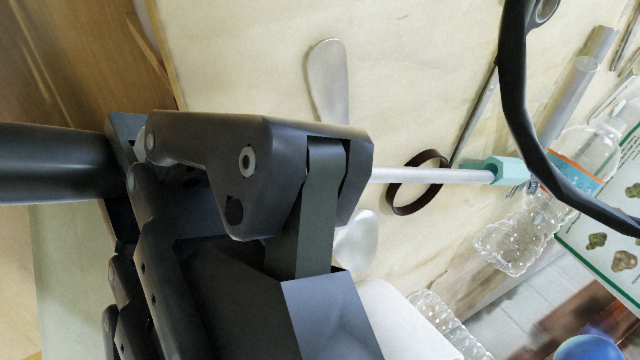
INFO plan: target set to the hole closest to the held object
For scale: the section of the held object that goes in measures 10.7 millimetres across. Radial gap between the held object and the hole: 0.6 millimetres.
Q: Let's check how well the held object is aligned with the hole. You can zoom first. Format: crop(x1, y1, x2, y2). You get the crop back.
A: crop(440, 140, 540, 240)
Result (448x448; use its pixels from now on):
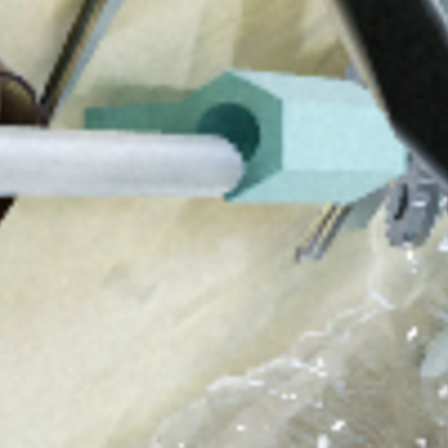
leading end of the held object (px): (220, 166)
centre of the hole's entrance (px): (227, 135)
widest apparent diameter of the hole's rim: 68 px
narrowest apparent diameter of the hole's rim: 64 px
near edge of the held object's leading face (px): (247, 168)
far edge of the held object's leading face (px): (194, 165)
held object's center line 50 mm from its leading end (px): (59, 162)
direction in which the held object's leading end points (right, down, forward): [0.78, 0.01, 0.63]
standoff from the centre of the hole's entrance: 2.1 mm
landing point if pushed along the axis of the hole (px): (226, 167)
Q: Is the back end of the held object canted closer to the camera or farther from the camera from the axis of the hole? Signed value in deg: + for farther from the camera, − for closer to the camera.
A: 1
